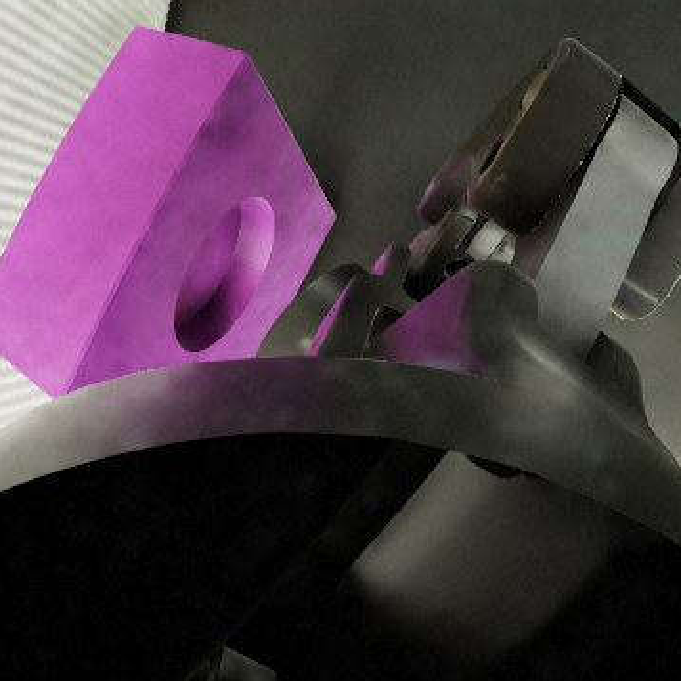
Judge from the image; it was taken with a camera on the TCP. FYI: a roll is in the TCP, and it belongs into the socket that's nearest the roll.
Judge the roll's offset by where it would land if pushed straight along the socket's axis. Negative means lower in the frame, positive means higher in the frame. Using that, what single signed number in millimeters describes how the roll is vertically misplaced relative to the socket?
-2.3 mm

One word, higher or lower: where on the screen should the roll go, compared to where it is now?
higher

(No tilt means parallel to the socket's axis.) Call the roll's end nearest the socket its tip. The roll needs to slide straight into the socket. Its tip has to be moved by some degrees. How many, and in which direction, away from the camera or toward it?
7 degrees, toward the camera.

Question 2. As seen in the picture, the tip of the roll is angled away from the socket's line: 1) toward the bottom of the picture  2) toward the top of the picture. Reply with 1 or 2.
2
